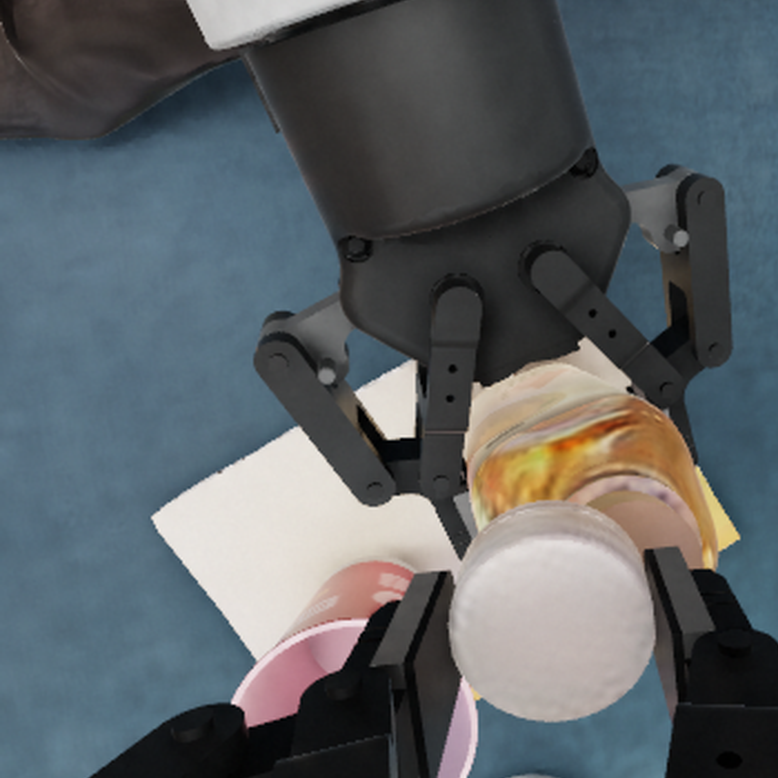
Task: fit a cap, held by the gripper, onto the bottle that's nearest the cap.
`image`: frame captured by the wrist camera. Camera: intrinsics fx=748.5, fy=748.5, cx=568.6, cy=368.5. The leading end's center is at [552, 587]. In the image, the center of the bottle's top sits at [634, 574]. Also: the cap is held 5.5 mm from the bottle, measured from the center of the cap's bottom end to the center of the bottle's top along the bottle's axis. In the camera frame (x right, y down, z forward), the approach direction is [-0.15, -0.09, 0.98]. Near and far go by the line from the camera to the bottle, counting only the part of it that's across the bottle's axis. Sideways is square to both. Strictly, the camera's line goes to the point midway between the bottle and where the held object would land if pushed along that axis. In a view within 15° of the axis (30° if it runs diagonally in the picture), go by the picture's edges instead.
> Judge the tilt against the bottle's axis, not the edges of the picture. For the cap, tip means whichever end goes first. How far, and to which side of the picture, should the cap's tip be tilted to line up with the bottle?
10° to the left
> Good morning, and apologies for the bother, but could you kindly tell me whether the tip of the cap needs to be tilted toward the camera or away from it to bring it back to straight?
Away
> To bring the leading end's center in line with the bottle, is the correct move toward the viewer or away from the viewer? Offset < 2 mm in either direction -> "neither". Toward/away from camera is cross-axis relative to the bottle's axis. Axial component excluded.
away
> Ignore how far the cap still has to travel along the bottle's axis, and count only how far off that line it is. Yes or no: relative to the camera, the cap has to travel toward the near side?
No
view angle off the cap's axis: 30°
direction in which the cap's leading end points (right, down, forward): [-0.02, -0.23, 0.97]
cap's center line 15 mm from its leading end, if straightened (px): [563, 617]
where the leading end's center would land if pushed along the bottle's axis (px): [548, 577]
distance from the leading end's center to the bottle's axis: 18.7 mm
